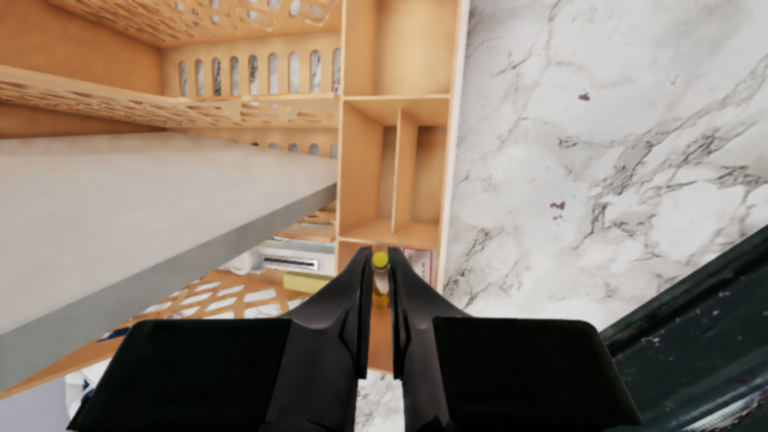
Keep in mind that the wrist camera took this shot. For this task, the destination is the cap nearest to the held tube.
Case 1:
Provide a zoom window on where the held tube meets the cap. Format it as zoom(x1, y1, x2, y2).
zoom(340, 240, 440, 340)
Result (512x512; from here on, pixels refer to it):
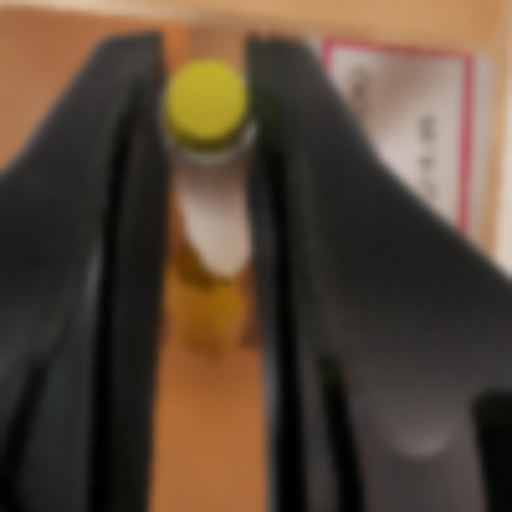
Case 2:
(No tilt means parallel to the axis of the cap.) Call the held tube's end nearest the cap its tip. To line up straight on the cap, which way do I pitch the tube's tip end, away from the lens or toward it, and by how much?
Toward the lens, 14°
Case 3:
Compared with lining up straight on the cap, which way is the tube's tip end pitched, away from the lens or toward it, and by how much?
Away from the lens, 14°
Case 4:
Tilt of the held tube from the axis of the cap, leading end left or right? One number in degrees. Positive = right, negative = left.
2
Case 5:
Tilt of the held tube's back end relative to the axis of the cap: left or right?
Left
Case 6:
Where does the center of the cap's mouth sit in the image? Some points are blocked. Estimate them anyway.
[206, 264]
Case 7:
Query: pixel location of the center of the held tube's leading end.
[224, 250]
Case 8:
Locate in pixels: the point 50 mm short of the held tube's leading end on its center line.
[218, 194]
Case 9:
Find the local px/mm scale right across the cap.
6.3
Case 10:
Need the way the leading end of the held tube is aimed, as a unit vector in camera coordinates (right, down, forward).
[0.02, 0.38, 0.92]
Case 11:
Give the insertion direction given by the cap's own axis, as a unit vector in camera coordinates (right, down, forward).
[-0.04, 0.59, 0.81]
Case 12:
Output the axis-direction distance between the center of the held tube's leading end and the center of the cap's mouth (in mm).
4.9 mm
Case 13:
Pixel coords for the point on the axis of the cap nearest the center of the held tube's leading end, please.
[207, 253]
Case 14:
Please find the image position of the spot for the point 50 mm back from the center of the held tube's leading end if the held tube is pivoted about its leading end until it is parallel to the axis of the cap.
[239, 103]
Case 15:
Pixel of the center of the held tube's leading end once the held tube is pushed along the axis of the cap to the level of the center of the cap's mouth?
[223, 262]
